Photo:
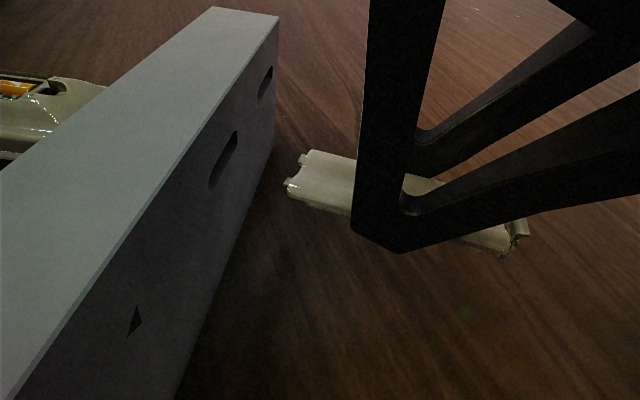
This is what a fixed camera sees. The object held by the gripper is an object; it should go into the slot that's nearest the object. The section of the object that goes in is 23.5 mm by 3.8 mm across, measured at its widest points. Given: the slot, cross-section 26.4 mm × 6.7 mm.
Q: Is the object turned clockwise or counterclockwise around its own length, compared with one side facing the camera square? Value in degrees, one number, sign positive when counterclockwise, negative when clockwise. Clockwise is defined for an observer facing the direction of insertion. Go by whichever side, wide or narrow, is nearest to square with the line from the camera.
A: 35
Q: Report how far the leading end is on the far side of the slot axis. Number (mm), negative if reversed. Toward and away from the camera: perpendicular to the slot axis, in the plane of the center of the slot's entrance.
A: 0.2
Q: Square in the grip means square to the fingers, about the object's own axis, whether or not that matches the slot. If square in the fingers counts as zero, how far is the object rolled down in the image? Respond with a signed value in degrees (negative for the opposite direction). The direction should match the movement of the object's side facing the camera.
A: -2
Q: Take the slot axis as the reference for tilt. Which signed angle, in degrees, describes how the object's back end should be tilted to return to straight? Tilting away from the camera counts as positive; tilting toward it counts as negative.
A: +8°
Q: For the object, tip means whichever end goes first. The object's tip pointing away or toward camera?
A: away
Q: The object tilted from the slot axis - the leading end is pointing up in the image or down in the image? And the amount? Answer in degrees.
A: Up, 6 degrees
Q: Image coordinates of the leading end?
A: (292, 169)
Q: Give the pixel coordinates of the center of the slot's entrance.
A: (224, 159)
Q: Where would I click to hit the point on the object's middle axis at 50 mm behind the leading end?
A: (476, 218)
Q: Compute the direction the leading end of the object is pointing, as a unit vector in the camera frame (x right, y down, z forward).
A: [-0.96, -0.26, 0.14]
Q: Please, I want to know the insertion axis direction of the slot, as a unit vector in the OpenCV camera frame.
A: [-0.99, -0.16, 0.01]
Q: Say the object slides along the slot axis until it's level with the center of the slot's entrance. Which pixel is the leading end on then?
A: (224, 158)
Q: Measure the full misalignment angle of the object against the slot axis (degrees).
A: 9 degrees
